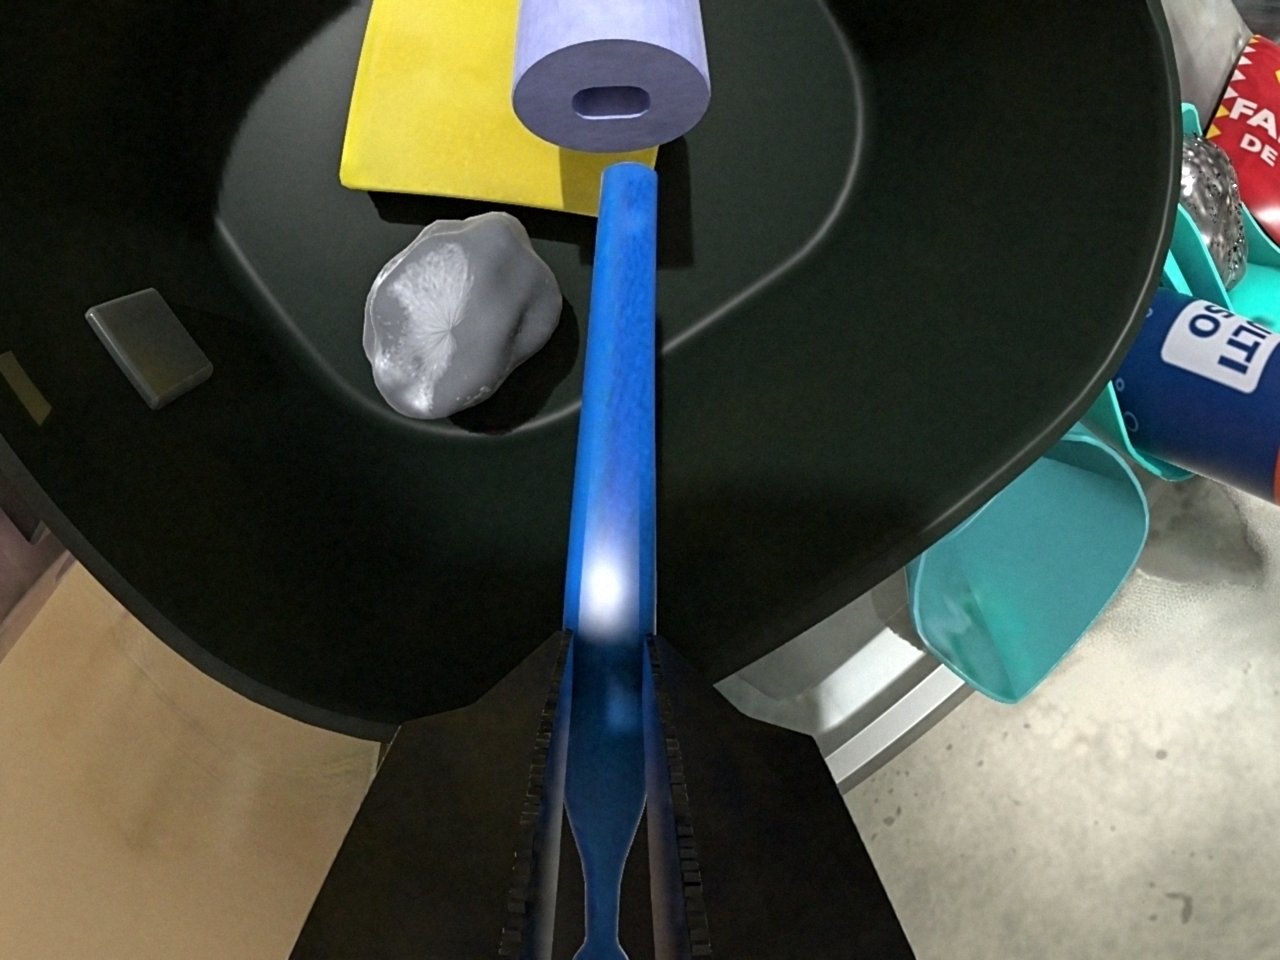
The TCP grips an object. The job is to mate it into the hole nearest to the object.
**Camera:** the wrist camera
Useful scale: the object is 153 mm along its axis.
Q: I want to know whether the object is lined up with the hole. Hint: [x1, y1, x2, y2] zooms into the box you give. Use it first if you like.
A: [440, 60, 780, 400]
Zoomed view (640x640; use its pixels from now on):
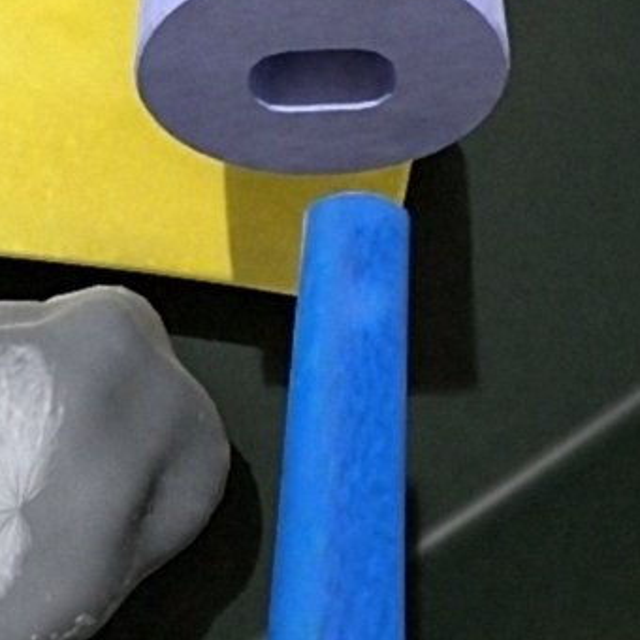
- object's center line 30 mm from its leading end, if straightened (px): x=370, y=529
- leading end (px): x=357, y=203
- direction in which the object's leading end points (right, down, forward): [0.03, -0.99, 0.10]
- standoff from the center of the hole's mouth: 14 mm
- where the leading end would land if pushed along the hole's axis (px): x=352, y=82

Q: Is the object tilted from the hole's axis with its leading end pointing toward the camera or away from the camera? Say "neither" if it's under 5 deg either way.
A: neither

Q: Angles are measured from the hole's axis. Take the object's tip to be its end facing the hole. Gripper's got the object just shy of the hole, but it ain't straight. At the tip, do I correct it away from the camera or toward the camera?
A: Toward

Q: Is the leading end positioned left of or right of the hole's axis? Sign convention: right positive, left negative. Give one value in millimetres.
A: 3

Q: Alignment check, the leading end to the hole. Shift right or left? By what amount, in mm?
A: left, 3 mm
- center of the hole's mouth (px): x=322, y=80

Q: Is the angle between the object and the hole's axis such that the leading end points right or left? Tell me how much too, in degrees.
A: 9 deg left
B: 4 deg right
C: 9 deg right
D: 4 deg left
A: B

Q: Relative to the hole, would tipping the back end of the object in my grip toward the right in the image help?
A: Yes
